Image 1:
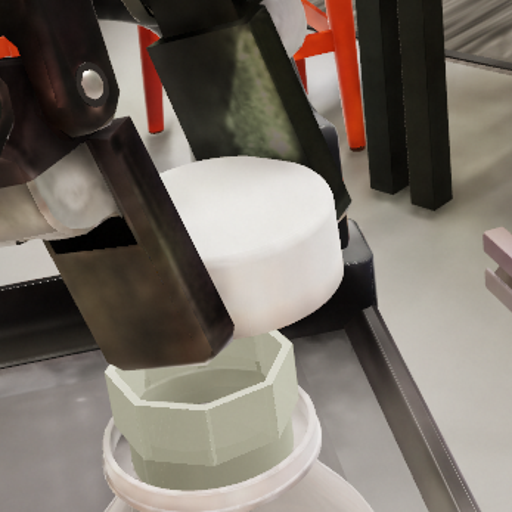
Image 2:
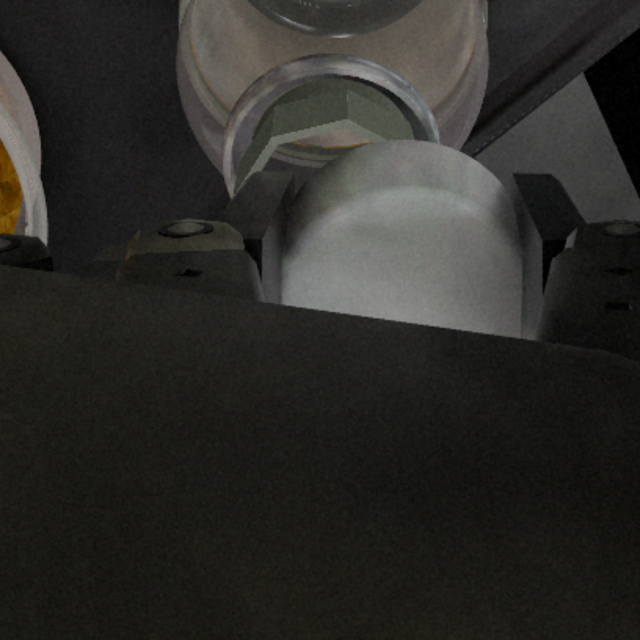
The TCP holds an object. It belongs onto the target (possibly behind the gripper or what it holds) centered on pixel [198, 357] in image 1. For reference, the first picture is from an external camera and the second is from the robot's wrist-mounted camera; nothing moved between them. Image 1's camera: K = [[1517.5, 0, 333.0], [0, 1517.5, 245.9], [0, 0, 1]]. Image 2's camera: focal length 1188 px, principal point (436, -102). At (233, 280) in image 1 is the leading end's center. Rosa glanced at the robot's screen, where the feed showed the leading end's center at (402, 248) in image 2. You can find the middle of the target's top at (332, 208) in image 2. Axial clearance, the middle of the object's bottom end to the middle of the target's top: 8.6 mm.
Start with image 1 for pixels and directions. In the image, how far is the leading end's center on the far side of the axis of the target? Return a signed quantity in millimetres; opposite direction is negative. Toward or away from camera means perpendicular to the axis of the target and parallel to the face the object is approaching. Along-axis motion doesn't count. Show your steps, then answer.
Image 1: leading end at (233, 280), target at (198, 357)
Image 2: leading end at (402, 248), target at (332, 208)
Let g be the gap along the axis, d the offset away from image 1's camera, and s the offset to the right in image 1
s ≈ 7.2 mm
In image 1 it looks 10.9 mm out along the axis: 0.85 g + 0.53 d - 0.01 s = 10.9
In image 2 it looks 5.5 mm out along the axis: 0.51 g - 0.53 d + 0.67 s = 5.5
Solving: g = 8.6 mm, d = 7.0 mm
Answer: 7.0
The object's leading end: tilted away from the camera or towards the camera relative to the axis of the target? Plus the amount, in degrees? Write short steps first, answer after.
If it were straight, the object would be seen about 60° from end-on
It's seen about 59° from end-on
Its back end leans 60 - 59 = 1° towards the camera, so its leading end points away from the camera
Answer: away, 1°
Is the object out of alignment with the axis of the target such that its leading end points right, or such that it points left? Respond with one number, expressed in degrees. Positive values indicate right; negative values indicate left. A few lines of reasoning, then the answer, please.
Leading end at (233, 280)
10 mm back along its center line: (225, 225)
If it were straight, that would be at (225, 224)
The difference has a component of 0.7 px left
At about 6.54 px/mm, that's 0.7 / 6.54 = 0.1 mm
Its back end leans asin(0.1 / 10) = 1° that way, so its leading end points right
Answer: 1
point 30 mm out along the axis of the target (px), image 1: (170, 184)
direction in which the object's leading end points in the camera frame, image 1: [0.10, 0.86, 0.50]
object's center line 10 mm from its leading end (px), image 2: (403, 291)
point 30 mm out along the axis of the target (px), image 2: (329, 337)
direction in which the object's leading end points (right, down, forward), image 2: [-0.05, -0.28, 0.96]
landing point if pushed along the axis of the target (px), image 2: (399, 216)
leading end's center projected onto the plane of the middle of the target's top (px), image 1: (240, 327)
